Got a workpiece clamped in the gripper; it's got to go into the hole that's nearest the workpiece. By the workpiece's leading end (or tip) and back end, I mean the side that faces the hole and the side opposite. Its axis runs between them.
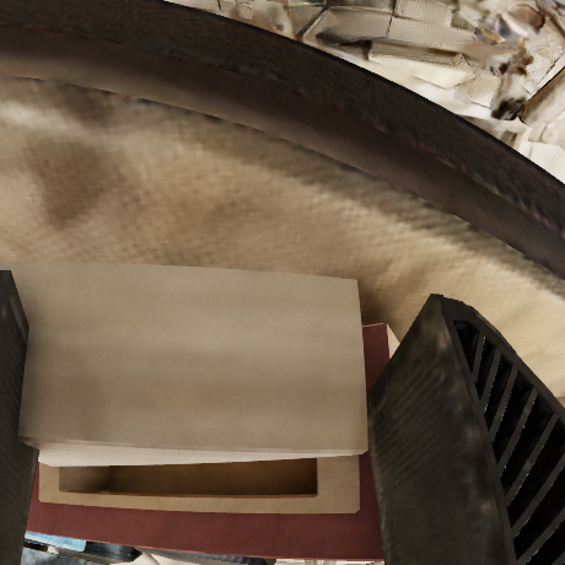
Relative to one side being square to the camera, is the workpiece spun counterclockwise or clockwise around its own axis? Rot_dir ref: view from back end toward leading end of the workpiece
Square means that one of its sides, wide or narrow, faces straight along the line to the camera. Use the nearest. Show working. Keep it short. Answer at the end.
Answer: Across its leading end, its midline runs from [166, 464] to [171, 329]
Square to the camera, that would run from [151, 461] to [186, 328]
So it's rolled about 17° counterclockwise
So: counterclockwise

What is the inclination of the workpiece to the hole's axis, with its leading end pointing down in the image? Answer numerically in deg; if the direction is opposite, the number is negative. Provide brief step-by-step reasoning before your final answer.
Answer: Leading end at [169, 395]
20 mm back along its center line: [75, 369]
If it were straight, that would be at [89, 374]
The difference has a component of 3.3 px up in the image
At about 6.93 px/mm, that's 3.3 / 6.93 = 0.5 mm
Its back end leans asin(0.5 / 20) = 1° that way, so its leading end points down in the image
So: 1

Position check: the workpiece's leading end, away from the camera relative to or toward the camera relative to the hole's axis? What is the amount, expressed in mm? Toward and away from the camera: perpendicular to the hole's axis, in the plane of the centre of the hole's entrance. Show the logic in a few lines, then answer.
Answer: Leading end at [169, 395], hole at [166, 440]
Gap along the axis ≈ 27.9 mm
Pushed straight in, it lands at [240, 413]
Its miss has a component of 68.4 px toward the camera
Scale that way ≈ 3.74 px/mm
Offset = 68.4 / 3.74 = 18.3 mm
So: toward, 18.3 mm

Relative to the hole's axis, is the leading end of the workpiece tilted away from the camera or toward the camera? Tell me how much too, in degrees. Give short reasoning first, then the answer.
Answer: Leading end at [169, 395]
20 mm back along its center line: [75, 369]
If it were straight, that would be at [89, 374]
The difference has a component of 15.9 px away from the camera
At about 4.83 px/mm, that's 15.9 / 4.83 = 3.3 mm
Its back end leans asin(3.3 / 20) = 9° that way, so its leading end points toward the camera
So: toward, 9°
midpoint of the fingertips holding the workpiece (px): [175, 323]
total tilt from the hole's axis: 10°
